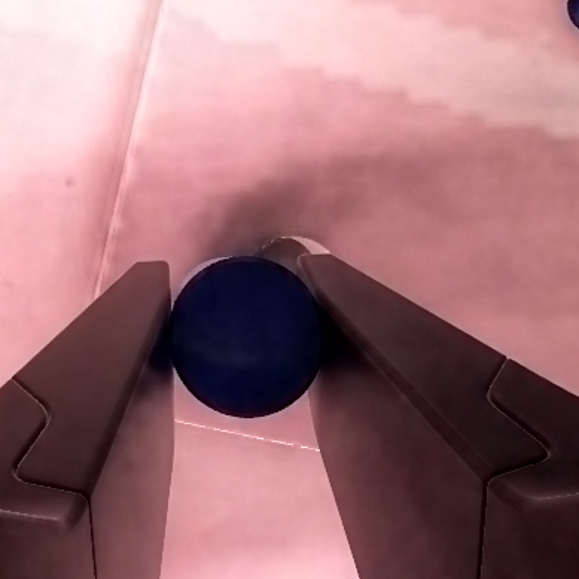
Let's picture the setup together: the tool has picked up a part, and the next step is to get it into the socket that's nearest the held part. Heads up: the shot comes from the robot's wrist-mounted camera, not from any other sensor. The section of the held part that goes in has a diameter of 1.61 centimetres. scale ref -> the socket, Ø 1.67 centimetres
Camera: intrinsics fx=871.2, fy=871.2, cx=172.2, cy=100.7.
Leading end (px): (225, 309)
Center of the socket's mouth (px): (293, 288)
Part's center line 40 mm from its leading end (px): (238, 327)
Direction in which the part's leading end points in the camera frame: [0.02, 0.18, 0.98]
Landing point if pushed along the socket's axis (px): (220, 306)
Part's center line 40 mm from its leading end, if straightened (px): (283, 348)
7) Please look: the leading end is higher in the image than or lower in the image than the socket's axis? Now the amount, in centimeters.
Lower, 0.27 cm
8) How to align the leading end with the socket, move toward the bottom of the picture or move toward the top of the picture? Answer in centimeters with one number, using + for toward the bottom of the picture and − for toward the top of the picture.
-0.27
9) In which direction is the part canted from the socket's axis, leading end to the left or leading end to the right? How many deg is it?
Right, 7 degrees
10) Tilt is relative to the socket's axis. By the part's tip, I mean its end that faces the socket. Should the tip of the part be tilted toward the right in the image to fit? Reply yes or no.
no
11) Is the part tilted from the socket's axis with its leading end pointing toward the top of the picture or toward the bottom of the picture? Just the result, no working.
Down
